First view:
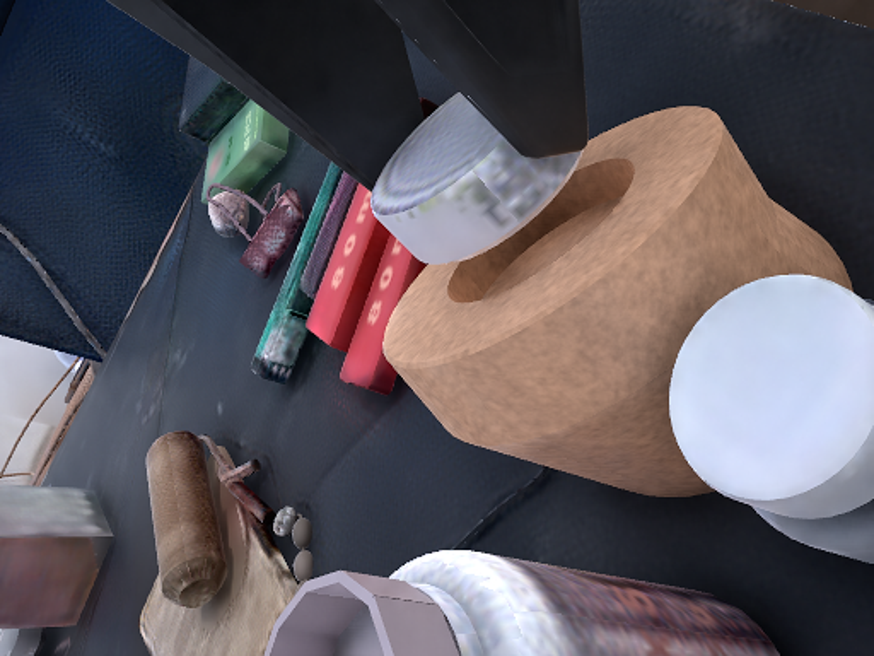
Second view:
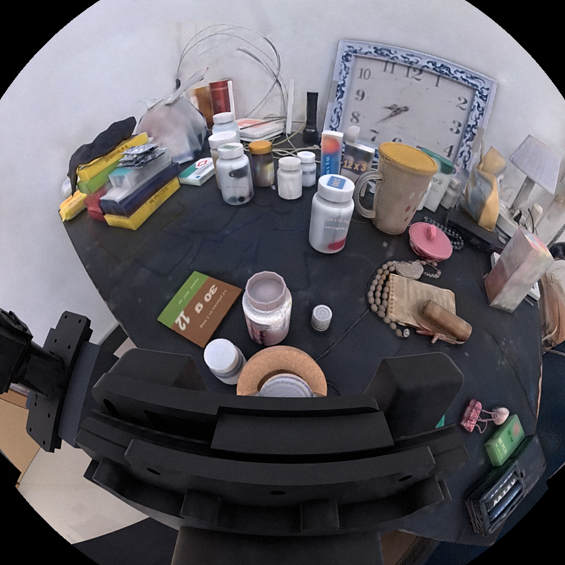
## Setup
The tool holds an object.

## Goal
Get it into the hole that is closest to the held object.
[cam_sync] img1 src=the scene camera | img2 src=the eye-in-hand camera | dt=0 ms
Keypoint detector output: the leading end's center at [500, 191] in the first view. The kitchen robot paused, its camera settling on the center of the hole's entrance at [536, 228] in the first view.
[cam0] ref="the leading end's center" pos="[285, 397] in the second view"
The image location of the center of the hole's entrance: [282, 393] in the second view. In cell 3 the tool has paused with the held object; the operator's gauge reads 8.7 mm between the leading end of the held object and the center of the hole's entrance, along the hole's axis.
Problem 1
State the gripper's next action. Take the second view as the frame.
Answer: Tilt the object's rear end 4° to the right and 9° away from the viewer, pivoting on its leading end. Move the object 0.0020 m to the left and 0.0006 m toward the viewer. Then guide it straight in.
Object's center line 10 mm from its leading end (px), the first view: [465, 147]
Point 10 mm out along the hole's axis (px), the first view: [502, 183]
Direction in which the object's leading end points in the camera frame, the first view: [0.62, 0.64, 0.44]
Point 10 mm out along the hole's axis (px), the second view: [283, 398]
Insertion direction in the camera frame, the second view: [-0.06, 0.10, 0.99]
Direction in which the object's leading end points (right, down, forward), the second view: [0.03, 0.24, 0.97]
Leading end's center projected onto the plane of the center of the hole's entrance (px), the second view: [285, 393]
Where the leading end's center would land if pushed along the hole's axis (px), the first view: [529, 230]

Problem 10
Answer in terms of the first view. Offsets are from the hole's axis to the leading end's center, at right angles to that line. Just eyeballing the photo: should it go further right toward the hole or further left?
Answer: It should go further right.

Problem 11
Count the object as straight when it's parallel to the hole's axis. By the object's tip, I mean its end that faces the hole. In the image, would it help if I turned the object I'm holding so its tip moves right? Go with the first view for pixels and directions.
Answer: No

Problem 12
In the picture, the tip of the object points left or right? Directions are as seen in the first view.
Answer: right
